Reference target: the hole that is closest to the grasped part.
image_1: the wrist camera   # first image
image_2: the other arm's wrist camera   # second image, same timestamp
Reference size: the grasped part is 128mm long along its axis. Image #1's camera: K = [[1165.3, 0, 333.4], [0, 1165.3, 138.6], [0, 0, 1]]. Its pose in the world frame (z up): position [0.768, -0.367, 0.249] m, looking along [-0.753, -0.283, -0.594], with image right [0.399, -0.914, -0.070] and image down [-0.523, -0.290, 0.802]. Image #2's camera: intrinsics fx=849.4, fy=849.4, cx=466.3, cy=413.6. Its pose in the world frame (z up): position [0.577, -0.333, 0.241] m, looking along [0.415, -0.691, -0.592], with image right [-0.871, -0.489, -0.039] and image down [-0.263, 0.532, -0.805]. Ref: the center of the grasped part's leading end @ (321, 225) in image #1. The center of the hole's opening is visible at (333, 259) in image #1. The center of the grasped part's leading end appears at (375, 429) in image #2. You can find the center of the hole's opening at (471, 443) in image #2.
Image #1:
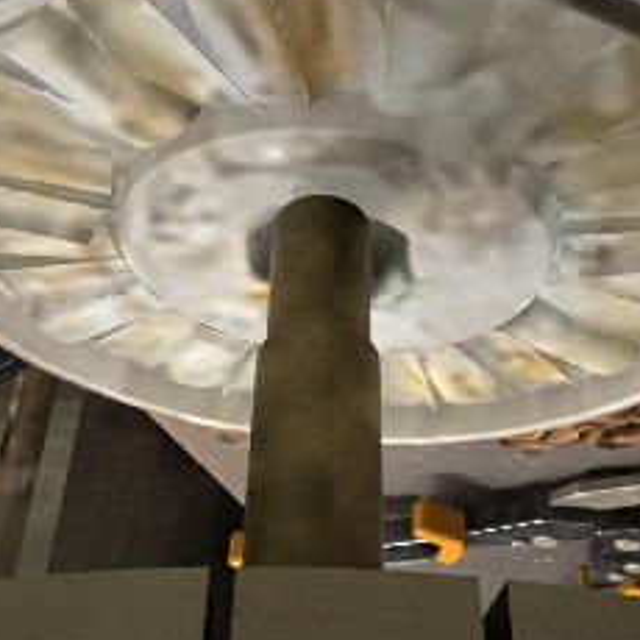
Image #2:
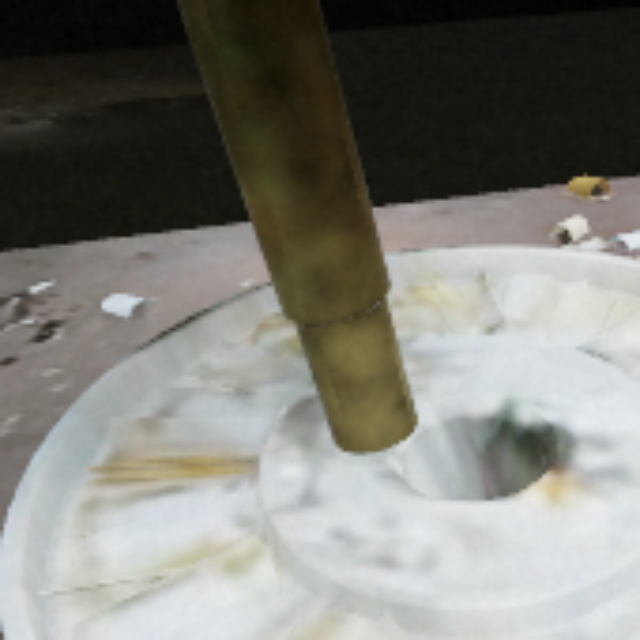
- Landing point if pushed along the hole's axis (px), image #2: (378, 446)

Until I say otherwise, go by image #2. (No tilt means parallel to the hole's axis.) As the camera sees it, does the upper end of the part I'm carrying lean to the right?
No
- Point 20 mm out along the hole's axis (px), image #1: (323, 384)
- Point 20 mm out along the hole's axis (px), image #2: (466, 330)
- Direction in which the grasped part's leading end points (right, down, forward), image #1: [0.01, -0.70, 0.71]
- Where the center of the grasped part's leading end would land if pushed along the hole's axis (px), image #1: (323, 206)
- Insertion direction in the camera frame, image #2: [0.04, 0.80, 0.59]

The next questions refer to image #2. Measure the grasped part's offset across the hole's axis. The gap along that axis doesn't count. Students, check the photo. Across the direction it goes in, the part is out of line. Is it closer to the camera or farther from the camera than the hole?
Farther

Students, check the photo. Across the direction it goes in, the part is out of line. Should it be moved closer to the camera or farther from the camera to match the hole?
Closer
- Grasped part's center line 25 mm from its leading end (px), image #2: (330, 277)

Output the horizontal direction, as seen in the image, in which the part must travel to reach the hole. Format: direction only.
right

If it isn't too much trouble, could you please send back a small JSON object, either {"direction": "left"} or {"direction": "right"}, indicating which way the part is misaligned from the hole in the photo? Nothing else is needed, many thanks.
{"direction": "left"}

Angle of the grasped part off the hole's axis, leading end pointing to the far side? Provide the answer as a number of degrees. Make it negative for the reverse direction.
-5.0
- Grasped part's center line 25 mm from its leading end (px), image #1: (317, 381)

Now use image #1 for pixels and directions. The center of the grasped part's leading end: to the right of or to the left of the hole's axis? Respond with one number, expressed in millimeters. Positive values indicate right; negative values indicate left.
-2.1

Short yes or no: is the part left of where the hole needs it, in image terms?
Yes
